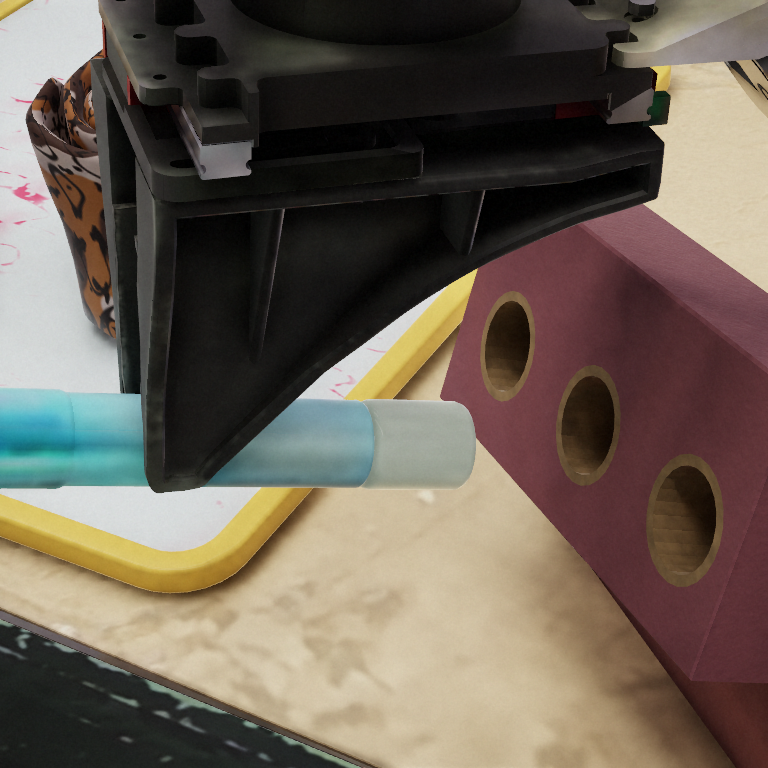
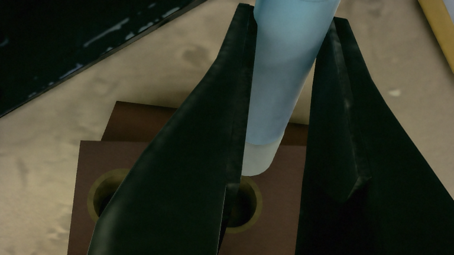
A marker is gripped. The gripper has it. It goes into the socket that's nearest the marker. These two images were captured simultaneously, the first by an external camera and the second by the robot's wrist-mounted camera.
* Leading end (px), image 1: (460, 445)
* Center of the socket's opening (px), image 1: (587, 425)
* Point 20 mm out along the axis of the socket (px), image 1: (513, 417)
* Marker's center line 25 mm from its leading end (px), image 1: (359, 444)
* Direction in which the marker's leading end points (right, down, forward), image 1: [0.92, 0.03, 0.38]
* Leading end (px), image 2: (246, 154)
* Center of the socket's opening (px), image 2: (230, 201)
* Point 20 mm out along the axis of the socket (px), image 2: (235, 185)
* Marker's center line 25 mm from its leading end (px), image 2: (257, 120)
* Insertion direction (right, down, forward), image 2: [-0.11, 0.44, 0.89]
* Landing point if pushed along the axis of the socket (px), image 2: (236, 180)
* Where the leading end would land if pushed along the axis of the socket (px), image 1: (569, 455)

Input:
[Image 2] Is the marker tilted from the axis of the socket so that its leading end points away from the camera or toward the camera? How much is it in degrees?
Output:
5° toward

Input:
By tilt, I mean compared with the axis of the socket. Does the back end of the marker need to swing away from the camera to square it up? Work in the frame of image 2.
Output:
No

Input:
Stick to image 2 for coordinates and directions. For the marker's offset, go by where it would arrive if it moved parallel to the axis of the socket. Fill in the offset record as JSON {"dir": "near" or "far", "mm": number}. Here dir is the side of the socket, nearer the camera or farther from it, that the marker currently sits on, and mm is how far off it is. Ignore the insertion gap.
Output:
{"dir": "far", "mm": 10}
